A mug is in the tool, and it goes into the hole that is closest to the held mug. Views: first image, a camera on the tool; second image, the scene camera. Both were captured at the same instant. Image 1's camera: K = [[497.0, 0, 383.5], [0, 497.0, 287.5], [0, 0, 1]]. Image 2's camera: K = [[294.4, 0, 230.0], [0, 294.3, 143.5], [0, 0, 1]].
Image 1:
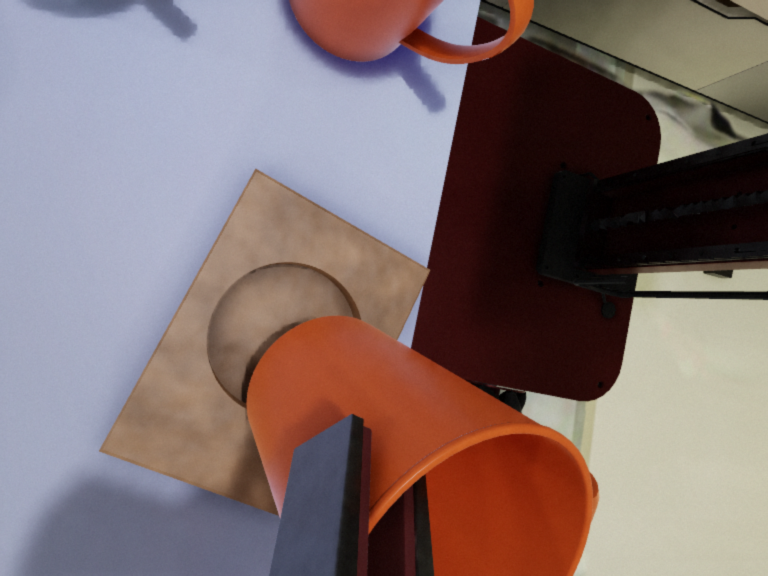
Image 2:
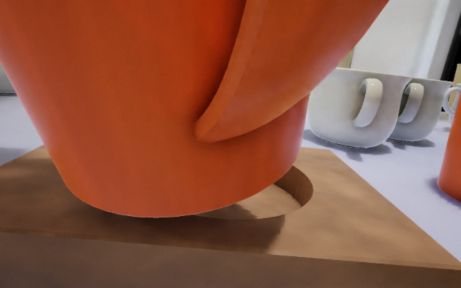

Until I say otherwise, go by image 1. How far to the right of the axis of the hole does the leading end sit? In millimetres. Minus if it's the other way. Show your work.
Leading end at (326, 390), hole at (289, 339)
Gap along the axis ≈ 18.1 mm
Pushed straight in, it lands at (317, 382)
Its miss has a component of 28.1 px to the right
Scale that way ≈ 2.16 px/mm
Offset = 28.1 / 2.16 = 13.0 mm
Answer: 13.0
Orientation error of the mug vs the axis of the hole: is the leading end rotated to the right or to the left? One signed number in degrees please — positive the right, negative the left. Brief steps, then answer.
Leading end at (326, 390)
50 mm back along its center line: (377, 453)
If it were straight, that would be at (360, 418)
The difference has a component of 20.0 px to the right
At about 2.81 px/mm, that's 20.0 / 2.81 = 7.1 mm
Its tail end leans asin(7.1 / 50) = 8° that way, so its leading end points to the left
Answer: -8
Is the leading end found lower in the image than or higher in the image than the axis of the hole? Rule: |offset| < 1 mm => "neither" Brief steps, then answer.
Leading end at (326, 390), hole at (289, 339)
Gap along the axis ≈ 18.1 mm
Pushed straight in, it lands at (317, 382)
Its miss has a component of 44.3 px toward the bottom of the picture
Scale that way ≈ 2.17 px/mm
Offset = 44.3 / 2.17 = 20.4 mm
Answer: lower
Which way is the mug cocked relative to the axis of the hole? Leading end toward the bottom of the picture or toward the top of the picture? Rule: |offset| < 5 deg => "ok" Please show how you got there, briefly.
Leading end at (326, 390)
50 mm back along its center line: (377, 453)
If it were straight, that would be at (360, 418)
The difference has a component of 39.3 px toward the bottom of the picture
At about 2.94 px/mm, that's 39.3 / 2.94 = 13.4 mm
Its tail end leans asin(13.4 / 50) = 16° that way, so its leading end points toward the top of the picture
Answer: up
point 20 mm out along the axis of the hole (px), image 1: (296, 344)
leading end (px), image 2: (185, 136)
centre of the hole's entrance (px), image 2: (220, 170)
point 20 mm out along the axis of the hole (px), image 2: (225, 120)
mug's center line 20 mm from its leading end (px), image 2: (175, 71)
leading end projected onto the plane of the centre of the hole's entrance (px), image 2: (181, 191)
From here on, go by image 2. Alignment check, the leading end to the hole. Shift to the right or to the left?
right
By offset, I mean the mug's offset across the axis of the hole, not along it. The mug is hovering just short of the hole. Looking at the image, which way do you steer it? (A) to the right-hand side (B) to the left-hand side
A
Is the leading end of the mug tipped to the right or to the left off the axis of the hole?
right
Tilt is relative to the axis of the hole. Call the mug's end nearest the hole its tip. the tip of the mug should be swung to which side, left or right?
left
